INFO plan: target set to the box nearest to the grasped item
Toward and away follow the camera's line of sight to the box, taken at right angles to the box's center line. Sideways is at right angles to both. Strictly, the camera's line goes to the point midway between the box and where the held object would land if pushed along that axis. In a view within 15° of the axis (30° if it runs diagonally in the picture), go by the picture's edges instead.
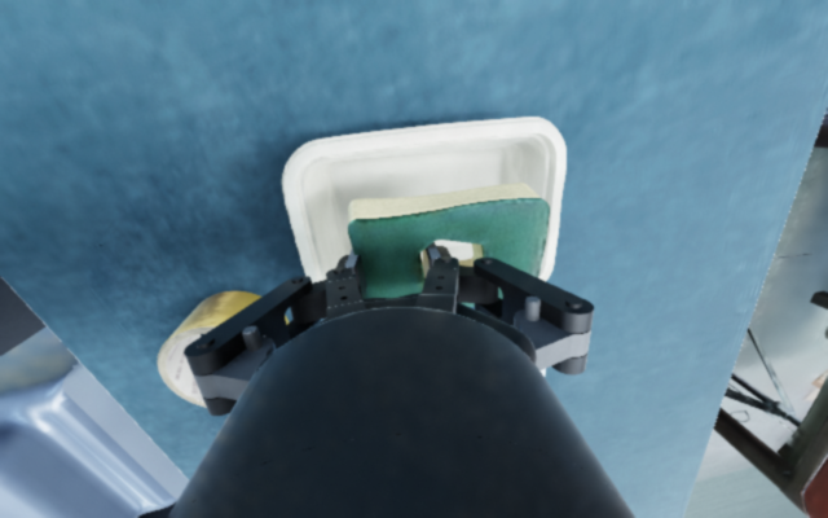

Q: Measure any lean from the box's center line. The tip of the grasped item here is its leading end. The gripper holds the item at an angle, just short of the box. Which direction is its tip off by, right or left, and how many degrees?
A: Right, 5.3 degrees
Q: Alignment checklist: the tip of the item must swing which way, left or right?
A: left
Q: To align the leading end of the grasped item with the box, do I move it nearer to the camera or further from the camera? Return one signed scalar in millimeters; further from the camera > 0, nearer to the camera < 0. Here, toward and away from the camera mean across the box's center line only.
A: -6
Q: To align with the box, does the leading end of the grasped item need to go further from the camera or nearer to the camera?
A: Nearer
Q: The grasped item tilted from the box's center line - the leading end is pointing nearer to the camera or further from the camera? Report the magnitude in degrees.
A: 5.9° nearer
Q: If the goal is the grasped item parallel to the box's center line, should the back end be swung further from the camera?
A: No
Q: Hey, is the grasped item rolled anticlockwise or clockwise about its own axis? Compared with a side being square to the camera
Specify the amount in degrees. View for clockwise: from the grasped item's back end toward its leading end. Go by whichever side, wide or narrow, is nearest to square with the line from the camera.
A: 12.8° clockwise
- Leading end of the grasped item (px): (439, 243)
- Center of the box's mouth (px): (433, 228)
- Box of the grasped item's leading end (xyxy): [344, 180, 530, 295]
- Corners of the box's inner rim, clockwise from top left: (288, 156), (560, 129), (543, 282), (326, 311)
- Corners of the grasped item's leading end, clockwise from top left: (344, 199), (530, 180), (517, 278), (364, 295)
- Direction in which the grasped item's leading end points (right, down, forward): [-0.08, -0.54, 0.84]
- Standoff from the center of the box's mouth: 13 mm
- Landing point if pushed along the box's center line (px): (436, 236)
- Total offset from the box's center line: 6 mm
